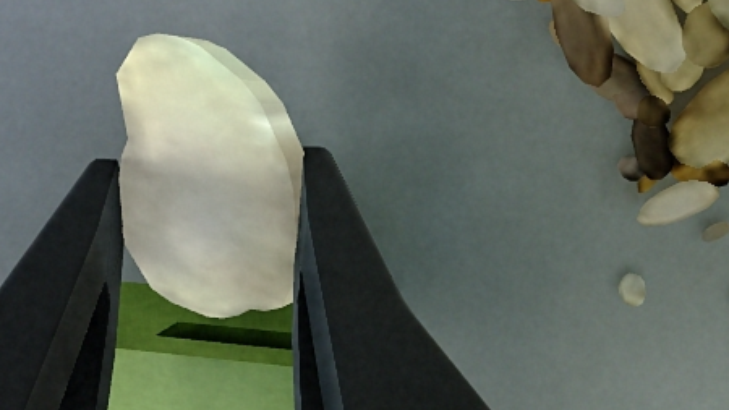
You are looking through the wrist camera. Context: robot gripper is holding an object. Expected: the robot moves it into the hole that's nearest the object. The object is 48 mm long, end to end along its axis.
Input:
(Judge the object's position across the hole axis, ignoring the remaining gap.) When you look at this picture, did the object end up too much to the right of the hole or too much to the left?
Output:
left

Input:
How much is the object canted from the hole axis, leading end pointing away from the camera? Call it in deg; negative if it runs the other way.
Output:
1

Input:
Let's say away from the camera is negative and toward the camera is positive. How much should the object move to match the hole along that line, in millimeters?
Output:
-3.0 mm

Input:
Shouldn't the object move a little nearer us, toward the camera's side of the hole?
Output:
No

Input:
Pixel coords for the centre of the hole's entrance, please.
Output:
x=242, y=336

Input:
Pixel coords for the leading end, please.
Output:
x=227, y=314

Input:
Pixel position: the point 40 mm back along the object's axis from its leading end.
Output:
x=193, y=91

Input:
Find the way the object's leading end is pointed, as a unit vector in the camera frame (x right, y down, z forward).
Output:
[0.07, 0.72, 0.69]

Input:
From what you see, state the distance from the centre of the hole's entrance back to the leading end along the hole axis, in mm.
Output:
9.0 mm

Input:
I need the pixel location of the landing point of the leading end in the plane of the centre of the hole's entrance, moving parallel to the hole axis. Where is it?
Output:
x=233, y=353
